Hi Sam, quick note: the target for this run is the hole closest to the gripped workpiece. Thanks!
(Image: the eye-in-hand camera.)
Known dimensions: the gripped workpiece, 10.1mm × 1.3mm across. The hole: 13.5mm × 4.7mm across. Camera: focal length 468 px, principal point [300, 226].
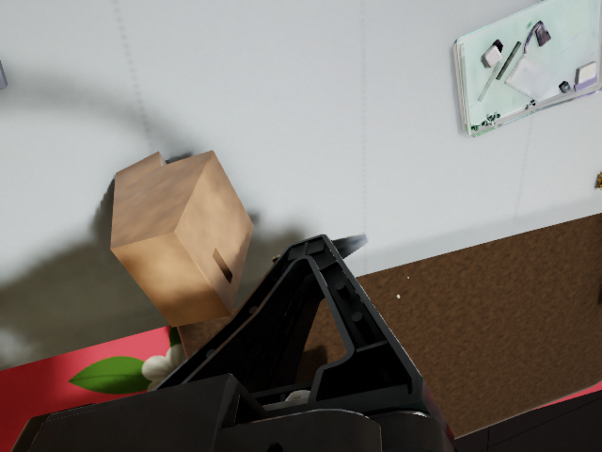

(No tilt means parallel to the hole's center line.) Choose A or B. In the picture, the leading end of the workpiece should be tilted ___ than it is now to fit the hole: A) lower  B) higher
B

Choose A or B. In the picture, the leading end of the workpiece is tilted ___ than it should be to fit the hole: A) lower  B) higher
A

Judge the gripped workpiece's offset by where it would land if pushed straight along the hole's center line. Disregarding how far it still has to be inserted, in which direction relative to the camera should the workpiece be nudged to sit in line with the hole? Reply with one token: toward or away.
toward

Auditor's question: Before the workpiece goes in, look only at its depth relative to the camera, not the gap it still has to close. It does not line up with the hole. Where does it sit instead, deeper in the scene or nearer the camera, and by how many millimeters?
Deeper in the scene, 2.7 mm

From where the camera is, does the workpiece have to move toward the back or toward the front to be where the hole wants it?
front

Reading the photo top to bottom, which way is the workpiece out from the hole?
Toward the bottom
